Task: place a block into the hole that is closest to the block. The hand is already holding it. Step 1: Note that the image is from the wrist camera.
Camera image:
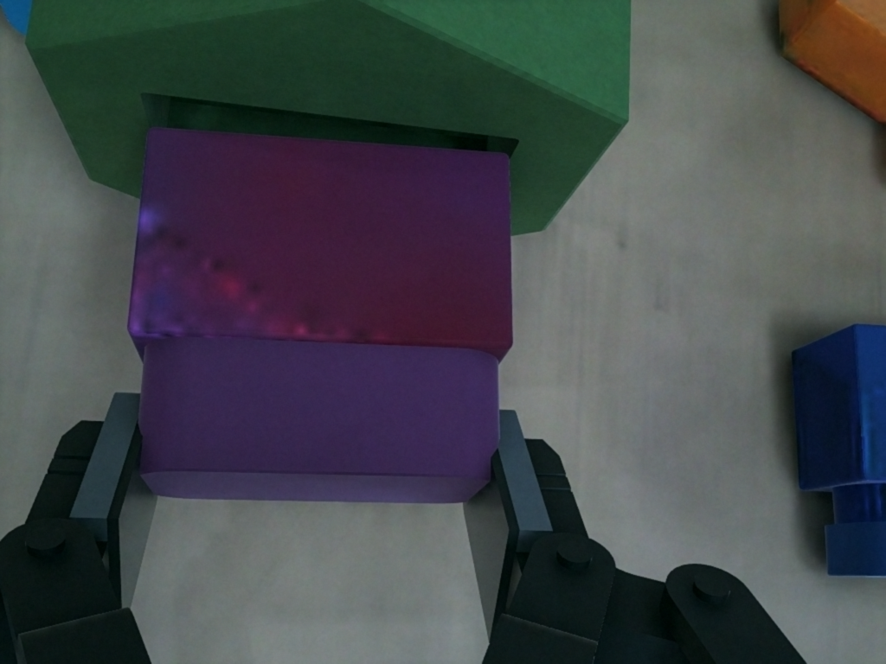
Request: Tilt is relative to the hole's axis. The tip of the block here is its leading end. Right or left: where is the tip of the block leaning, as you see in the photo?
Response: left

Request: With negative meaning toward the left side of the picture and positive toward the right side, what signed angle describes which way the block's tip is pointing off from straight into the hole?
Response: -3°

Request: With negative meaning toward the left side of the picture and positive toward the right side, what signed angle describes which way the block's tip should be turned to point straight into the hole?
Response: +3°

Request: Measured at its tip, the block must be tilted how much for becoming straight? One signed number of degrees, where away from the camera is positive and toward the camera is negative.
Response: -5°
